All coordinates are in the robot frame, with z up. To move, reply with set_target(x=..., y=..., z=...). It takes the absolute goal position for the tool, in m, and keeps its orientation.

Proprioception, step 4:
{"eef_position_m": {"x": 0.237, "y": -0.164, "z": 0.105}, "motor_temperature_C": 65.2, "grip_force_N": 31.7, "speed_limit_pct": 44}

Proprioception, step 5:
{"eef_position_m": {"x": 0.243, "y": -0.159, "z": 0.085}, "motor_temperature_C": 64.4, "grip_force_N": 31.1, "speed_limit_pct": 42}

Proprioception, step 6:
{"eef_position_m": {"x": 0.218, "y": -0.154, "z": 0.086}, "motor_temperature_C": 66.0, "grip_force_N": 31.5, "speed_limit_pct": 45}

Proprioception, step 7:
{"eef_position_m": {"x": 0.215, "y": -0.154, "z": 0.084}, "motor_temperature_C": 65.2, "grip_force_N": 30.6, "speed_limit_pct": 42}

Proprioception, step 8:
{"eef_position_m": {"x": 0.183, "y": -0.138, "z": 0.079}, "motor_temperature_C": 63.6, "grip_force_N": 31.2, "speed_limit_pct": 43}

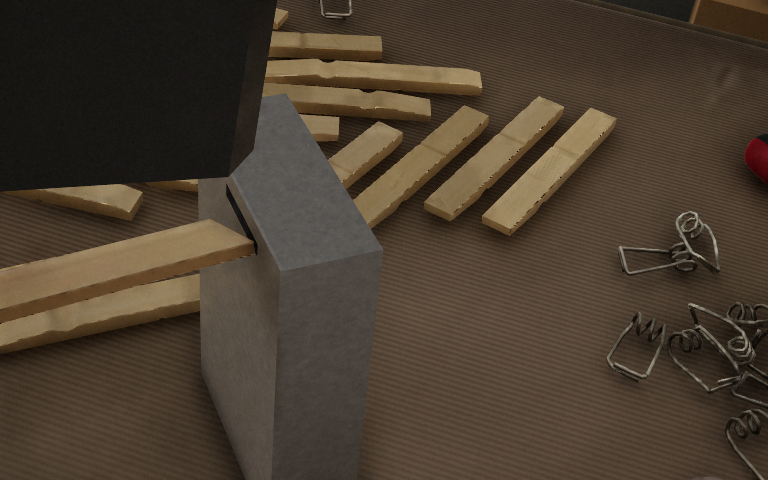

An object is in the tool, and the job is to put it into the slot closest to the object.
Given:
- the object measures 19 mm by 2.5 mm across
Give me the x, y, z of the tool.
{"x": 0.183, "y": -0.138, "z": 0.079}
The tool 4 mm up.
set_target(x=0.183, y=-0.138, z=0.083)
